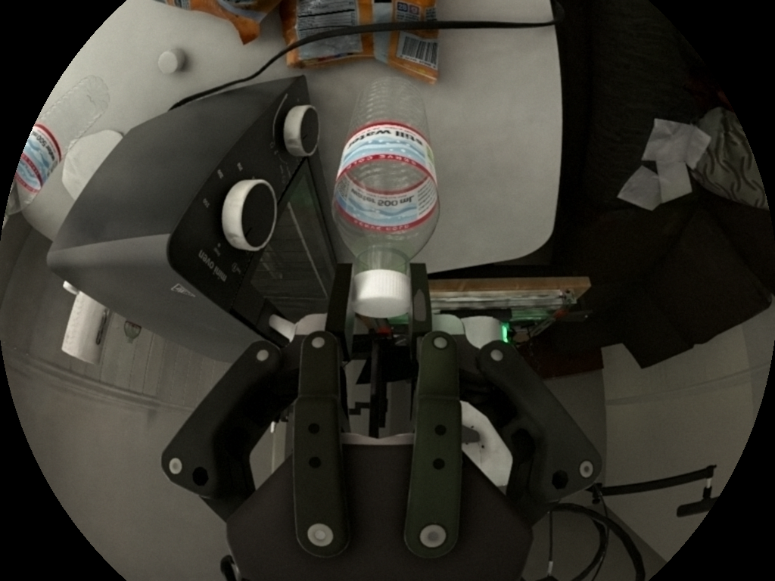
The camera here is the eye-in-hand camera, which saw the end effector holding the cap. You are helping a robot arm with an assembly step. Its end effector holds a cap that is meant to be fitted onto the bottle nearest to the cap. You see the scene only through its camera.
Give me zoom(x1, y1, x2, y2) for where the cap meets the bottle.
zoom(310, 200, 460, 350)
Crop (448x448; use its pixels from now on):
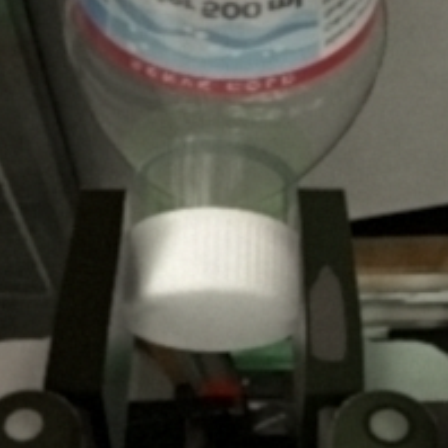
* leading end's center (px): x=212, y=252
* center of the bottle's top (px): x=216, y=192
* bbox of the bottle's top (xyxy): [134, 146, 299, 231]
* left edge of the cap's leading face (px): x=120, y=250
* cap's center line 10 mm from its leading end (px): x=211, y=315
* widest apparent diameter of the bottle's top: 165 px
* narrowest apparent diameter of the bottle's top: 84 px
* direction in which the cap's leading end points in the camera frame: [0.01, -0.91, 0.41]

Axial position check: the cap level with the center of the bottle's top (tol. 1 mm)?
no
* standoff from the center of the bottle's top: 17 mm

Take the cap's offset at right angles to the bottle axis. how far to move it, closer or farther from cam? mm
farther, 11 mm

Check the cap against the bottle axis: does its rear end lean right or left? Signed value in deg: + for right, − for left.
2

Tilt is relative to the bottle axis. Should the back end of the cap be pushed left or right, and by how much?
Left, 2°
